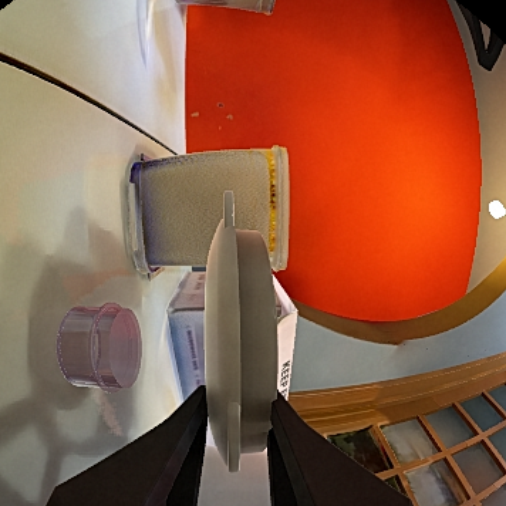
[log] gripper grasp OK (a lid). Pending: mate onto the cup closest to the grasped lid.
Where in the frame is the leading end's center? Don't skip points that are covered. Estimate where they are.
(210, 342)

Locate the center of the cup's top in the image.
(127, 348)

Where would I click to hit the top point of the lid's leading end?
(210, 251)

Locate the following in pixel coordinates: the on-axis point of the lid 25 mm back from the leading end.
(253, 341)

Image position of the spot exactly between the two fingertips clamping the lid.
(237, 396)

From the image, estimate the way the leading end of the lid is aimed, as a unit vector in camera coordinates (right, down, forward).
[-1.00, 0.01, -0.05]

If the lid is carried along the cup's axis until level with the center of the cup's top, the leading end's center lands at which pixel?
(146, 342)

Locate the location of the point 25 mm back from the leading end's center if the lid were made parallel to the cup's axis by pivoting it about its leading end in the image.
(254, 341)

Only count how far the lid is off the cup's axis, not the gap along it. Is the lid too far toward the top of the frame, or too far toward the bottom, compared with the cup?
Too far toward the top

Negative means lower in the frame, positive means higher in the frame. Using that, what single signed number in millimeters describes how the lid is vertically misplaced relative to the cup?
+3.5 mm

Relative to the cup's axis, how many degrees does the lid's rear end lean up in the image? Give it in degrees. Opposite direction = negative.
0

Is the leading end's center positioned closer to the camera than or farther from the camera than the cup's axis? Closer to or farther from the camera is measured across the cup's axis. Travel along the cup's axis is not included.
Farther

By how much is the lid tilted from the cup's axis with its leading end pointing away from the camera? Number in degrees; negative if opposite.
-3
